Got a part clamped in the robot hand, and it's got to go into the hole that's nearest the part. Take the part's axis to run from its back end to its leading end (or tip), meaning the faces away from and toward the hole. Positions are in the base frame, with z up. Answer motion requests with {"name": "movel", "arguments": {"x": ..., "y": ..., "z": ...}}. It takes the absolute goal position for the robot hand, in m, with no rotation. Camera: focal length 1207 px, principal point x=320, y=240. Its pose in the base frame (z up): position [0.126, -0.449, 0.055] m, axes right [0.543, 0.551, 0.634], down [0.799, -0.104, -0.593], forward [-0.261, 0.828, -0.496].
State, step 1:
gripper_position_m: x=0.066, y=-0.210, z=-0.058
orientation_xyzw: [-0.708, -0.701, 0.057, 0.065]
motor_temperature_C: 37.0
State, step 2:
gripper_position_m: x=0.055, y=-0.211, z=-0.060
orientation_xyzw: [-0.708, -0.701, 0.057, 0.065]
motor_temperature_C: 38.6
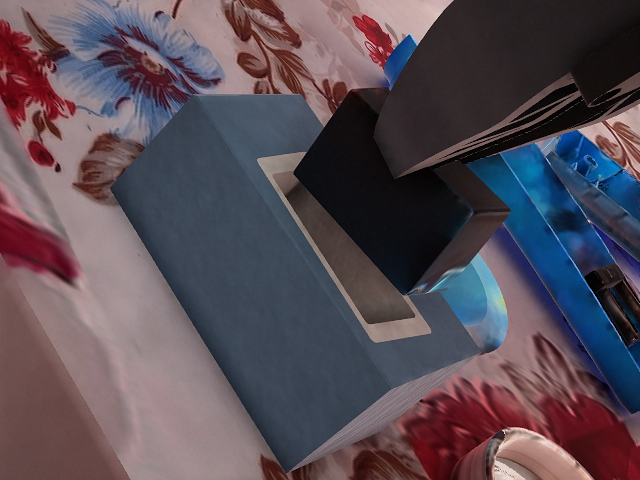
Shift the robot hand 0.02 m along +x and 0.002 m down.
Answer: {"name": "movel", "arguments": {"x": 0.075, "y": -0.211, "z": -0.062}}

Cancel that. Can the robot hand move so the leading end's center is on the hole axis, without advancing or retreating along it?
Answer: {"name": "movel", "arguments": {"x": 0.053, "y": -0.211, "z": -0.060}}

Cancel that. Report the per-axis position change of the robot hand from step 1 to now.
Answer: x=-0.011, y=-0.001, z=-0.002

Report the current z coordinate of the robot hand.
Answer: -0.060 m
